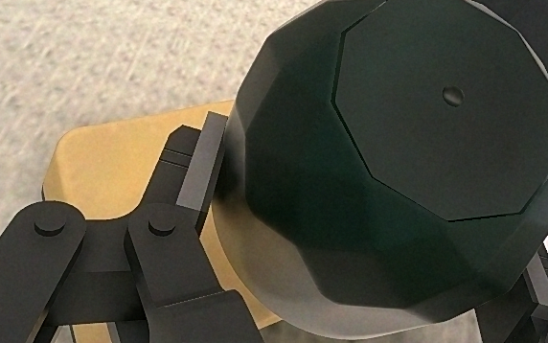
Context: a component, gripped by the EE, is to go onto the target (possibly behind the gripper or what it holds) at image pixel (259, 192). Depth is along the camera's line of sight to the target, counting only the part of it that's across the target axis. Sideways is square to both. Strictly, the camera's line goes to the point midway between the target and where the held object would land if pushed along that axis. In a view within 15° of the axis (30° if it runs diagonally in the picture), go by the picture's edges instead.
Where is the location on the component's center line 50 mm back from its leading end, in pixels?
[417, 125]
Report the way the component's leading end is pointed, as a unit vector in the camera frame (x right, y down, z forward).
[-0.26, 0.47, 0.84]
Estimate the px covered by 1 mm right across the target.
3.1
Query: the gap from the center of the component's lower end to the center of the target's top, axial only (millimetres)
37.0 mm
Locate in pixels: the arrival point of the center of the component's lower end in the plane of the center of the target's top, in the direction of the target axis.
[299, 236]
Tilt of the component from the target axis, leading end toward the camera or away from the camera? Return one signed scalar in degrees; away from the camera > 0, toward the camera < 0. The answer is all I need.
14.6
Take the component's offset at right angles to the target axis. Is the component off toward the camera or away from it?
toward
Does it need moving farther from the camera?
Yes.
